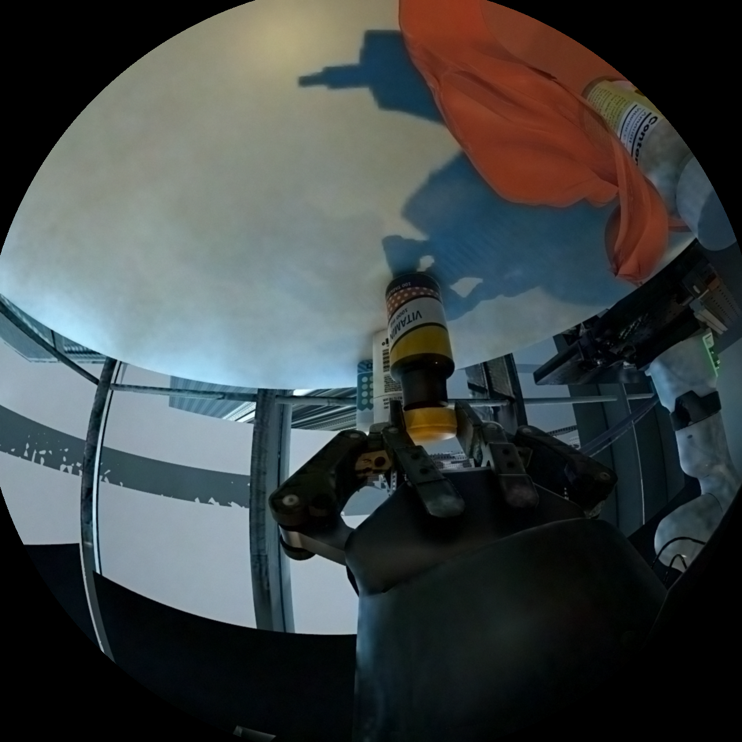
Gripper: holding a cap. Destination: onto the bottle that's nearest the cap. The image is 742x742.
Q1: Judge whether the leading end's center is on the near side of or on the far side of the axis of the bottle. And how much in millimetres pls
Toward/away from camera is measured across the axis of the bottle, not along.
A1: Can't tell exactly from this view: somewhere between 9 mm to the near side and 2 mm to the far side. A closer look or another angle would help.
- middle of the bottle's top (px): (425, 407)
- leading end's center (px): (425, 415)
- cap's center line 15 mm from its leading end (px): (427, 437)
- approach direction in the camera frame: [-0.01, -0.91, 0.40]
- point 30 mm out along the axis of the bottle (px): (428, 450)
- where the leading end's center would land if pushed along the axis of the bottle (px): (425, 405)
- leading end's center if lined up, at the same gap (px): (426, 417)
